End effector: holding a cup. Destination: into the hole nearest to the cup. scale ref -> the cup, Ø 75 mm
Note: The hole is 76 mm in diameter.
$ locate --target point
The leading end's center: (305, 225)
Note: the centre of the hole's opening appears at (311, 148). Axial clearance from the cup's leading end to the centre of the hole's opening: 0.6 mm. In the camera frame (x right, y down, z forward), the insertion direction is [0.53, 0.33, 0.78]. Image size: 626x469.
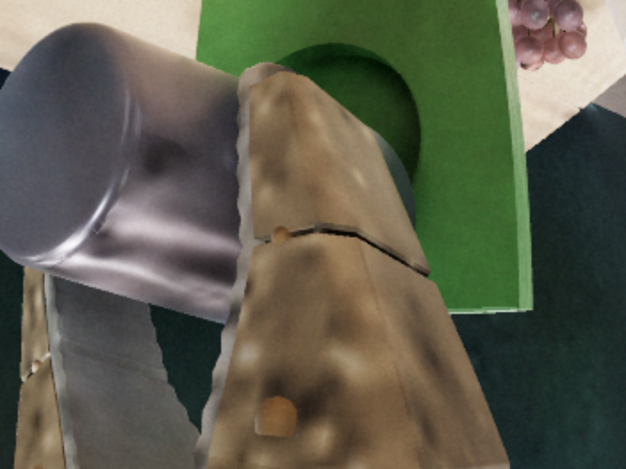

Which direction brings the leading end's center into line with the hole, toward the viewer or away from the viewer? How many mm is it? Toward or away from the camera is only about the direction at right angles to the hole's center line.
Away, 10.0 mm
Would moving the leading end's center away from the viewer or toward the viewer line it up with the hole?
Away
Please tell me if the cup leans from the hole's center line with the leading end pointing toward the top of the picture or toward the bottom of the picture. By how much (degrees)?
0°
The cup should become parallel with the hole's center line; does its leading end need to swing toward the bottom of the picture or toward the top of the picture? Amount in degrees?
0°
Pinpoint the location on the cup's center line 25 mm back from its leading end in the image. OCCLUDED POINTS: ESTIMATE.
(262, 212)
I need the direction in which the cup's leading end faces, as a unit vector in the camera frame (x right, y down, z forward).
[0.53, 0.32, 0.78]
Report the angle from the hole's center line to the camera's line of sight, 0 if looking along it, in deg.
33°
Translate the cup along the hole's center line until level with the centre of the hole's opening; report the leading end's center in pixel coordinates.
(306, 226)
